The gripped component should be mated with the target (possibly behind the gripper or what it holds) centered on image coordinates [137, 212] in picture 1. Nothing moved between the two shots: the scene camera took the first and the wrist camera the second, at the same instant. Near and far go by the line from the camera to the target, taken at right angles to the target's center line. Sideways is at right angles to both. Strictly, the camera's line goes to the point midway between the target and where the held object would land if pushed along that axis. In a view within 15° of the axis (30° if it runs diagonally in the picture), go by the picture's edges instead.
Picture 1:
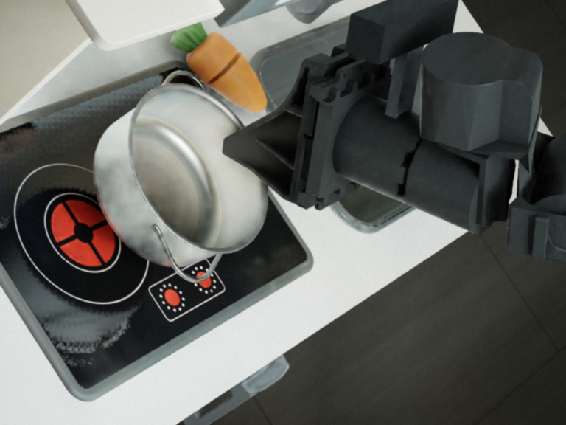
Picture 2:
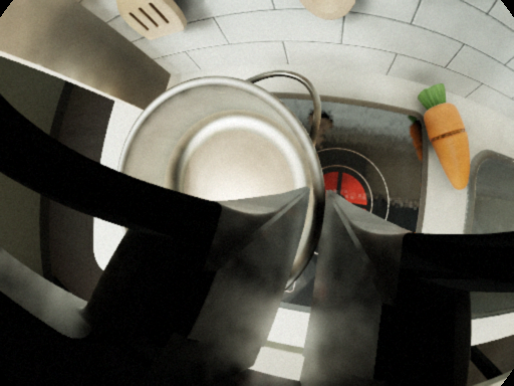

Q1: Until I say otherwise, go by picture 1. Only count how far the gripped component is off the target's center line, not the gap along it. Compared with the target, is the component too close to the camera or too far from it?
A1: Too close
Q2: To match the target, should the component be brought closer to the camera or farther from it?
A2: Farther
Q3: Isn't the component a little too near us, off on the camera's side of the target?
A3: Yes
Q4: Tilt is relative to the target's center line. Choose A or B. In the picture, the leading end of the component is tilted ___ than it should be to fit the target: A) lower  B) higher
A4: B
